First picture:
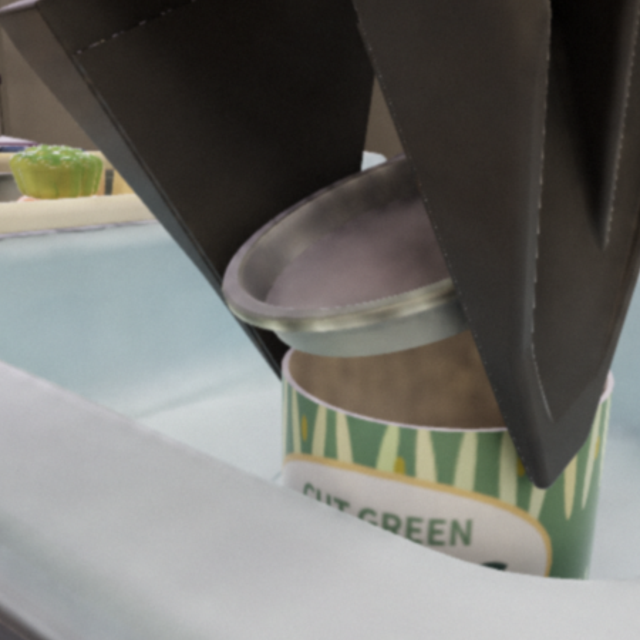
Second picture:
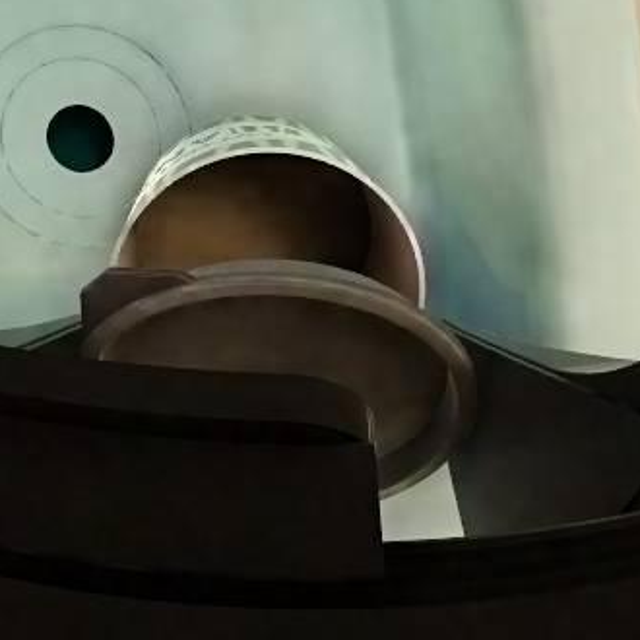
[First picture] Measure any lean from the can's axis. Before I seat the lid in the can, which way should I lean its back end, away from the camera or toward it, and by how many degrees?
Away from the camera, by 14 degrees.
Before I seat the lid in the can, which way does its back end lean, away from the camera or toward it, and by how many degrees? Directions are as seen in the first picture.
Toward the camera, by 14 degrees.
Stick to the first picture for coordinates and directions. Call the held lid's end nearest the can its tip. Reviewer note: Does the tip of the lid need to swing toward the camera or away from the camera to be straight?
The tip needs to swing 14° toward the camera.
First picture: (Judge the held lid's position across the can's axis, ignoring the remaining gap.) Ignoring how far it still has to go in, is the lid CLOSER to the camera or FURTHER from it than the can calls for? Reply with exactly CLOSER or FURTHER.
CLOSER
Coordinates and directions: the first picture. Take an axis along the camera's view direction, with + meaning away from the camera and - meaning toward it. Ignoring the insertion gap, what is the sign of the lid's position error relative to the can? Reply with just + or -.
-
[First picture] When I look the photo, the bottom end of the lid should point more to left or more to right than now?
left
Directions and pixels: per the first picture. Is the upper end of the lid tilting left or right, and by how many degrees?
Left, 21 degrees
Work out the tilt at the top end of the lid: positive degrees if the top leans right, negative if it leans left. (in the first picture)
-21°
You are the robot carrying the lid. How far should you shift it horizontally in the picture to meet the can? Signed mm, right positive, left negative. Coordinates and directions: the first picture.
+5 mm
